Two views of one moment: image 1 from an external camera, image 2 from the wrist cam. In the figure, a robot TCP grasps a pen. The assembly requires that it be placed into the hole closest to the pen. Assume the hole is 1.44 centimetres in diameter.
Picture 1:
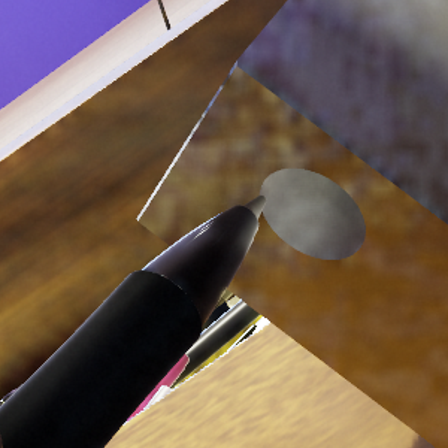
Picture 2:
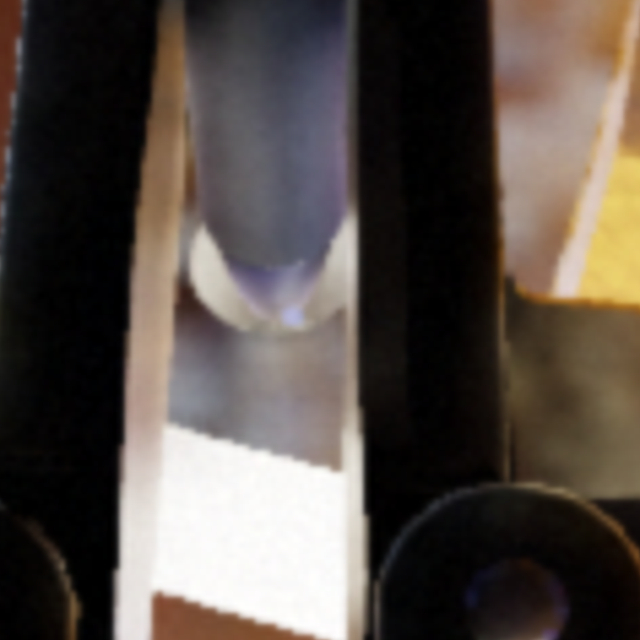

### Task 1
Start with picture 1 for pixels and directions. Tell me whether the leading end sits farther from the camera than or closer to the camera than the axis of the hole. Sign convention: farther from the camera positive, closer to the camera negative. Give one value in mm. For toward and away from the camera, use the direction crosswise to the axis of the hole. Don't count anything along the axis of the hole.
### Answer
2.0
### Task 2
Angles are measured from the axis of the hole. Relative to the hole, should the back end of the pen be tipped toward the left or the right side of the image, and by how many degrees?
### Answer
Toward the right side, 4 degrees
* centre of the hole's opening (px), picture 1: (311, 215)
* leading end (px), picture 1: (263, 198)
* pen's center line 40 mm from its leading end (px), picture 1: (67, 412)
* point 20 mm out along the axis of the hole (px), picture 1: (233, 324)
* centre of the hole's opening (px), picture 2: (275, 261)
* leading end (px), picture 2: (277, 322)
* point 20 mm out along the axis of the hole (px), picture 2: (271, 131)
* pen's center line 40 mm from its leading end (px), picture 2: (268, 79)
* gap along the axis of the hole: 0.6 mm
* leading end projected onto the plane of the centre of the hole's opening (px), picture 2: (277, 325)
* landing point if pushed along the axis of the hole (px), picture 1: (265, 195)
